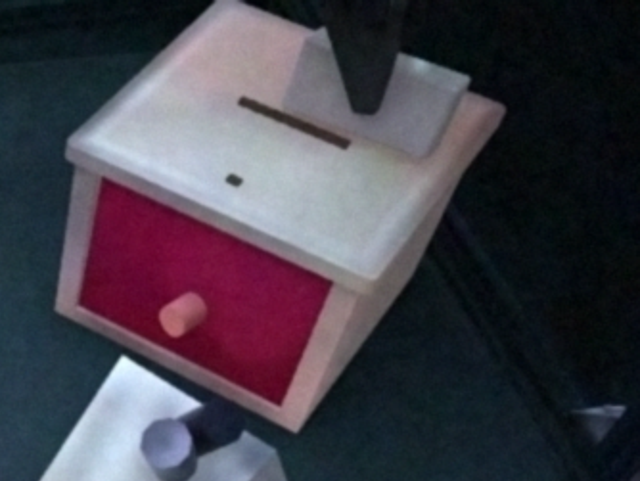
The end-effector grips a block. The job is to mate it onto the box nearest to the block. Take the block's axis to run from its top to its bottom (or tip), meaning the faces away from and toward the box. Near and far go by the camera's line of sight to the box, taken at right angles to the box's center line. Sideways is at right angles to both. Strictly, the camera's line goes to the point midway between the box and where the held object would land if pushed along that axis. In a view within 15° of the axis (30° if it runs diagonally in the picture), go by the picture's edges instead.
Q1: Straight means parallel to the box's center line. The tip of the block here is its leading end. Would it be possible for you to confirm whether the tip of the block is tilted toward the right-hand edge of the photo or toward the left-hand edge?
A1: It is tilted toward the left-hand edge.
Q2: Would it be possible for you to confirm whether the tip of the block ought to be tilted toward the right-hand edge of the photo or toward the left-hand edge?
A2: It ought to be tilted toward the right-hand edge.
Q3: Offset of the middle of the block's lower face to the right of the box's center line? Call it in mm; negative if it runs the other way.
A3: +30
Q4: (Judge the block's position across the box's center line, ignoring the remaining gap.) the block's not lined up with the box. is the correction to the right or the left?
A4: to the left
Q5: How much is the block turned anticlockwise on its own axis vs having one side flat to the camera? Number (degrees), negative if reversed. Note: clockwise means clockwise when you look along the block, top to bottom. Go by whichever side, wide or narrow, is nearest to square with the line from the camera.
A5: -9
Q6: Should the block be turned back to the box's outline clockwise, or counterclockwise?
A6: clockwise
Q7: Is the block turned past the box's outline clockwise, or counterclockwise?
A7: counterclockwise
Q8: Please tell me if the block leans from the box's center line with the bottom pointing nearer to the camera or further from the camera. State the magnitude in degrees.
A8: Nearer, 15°
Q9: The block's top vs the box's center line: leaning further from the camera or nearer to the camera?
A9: Further
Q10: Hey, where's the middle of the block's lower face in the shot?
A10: (358, 126)
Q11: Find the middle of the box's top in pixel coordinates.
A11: (289, 123)
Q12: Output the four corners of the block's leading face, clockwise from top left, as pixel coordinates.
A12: (279, 106), (296, 93), (439, 146), (426, 161)
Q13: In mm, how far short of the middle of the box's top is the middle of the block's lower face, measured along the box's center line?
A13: 4 mm
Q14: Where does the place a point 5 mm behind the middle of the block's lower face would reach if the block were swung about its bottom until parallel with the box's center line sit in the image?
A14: (362, 117)
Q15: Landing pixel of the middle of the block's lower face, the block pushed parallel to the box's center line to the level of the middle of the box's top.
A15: (356, 133)
